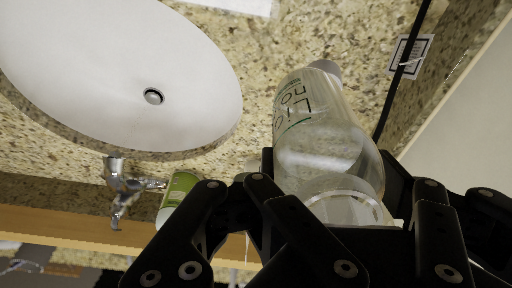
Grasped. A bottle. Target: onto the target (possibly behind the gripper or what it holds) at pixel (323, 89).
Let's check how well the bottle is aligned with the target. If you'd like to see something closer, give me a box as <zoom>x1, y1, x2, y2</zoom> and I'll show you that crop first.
<zoom>190, 20, 420, 250</zoom>
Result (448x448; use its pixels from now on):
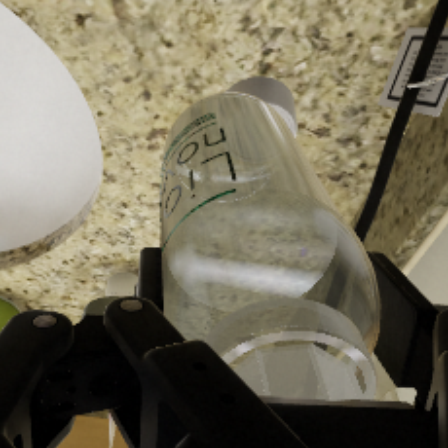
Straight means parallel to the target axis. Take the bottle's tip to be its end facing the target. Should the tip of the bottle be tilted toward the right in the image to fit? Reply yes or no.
yes
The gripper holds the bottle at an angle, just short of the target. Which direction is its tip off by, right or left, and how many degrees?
Left, 4 degrees
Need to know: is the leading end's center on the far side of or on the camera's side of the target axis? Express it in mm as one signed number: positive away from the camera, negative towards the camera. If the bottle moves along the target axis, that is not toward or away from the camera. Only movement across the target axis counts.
0.3
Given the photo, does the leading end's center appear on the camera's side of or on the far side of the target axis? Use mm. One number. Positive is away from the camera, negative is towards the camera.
0.3
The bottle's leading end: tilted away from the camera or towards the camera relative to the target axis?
away
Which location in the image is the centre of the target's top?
[259, 134]
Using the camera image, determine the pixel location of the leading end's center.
[225, 151]
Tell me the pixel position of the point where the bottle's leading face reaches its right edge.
[287, 138]
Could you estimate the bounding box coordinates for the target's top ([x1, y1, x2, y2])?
[222, 103, 296, 163]
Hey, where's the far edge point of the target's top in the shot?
[262, 163]
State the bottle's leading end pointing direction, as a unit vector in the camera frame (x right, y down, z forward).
[0.05, -0.53, 0.85]
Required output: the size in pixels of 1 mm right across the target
2.3
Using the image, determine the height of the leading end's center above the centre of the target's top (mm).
7.4 mm
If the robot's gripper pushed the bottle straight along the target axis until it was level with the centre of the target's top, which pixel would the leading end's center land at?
[224, 141]
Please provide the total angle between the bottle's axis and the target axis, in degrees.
13 deg
